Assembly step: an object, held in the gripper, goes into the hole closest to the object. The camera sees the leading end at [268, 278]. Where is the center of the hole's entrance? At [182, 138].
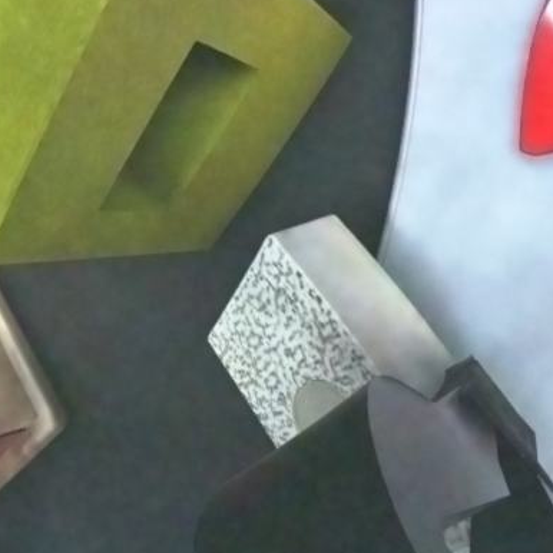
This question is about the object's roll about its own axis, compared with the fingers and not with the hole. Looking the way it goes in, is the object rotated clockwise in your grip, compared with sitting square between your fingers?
No

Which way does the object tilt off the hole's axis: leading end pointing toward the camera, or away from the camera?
Away

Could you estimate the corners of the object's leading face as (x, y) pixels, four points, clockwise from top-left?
[268, 231], [332, 211], [267, 312], [205, 338]

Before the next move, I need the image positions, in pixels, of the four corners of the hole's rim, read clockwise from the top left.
[194, 39], [260, 70], [170, 212], [96, 210]

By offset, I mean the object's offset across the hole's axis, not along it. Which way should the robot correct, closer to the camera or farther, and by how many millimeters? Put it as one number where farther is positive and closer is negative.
-29.4 mm

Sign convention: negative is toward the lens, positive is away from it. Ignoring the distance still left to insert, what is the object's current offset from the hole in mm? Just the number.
29.4

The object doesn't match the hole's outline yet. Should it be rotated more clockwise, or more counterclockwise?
It should be rotated more clockwise.

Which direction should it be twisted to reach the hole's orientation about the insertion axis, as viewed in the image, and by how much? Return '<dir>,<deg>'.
clockwise,19

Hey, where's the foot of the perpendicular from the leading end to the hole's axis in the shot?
[266, 219]

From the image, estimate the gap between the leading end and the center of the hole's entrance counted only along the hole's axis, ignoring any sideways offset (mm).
24.6 mm

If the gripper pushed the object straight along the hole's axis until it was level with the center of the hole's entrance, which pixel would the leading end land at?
[204, 208]

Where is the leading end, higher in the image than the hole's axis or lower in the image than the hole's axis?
Lower
